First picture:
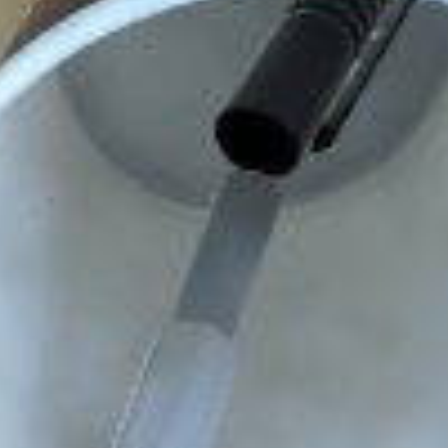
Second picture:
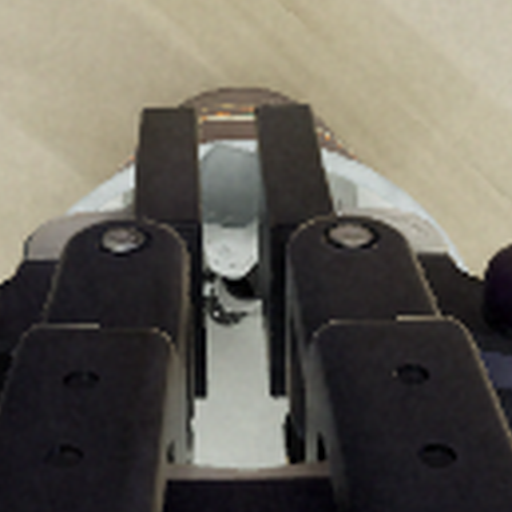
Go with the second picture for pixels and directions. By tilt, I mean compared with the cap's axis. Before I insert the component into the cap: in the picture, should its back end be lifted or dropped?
Lifted
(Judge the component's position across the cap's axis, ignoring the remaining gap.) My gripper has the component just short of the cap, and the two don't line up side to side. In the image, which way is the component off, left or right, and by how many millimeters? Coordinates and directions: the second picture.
Left, 3.9 mm
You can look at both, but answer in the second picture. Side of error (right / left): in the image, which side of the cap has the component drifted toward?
Left
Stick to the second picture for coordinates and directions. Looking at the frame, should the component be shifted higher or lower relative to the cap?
Lower
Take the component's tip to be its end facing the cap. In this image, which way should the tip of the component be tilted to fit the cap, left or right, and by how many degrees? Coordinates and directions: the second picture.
Left, 6.5 degrees
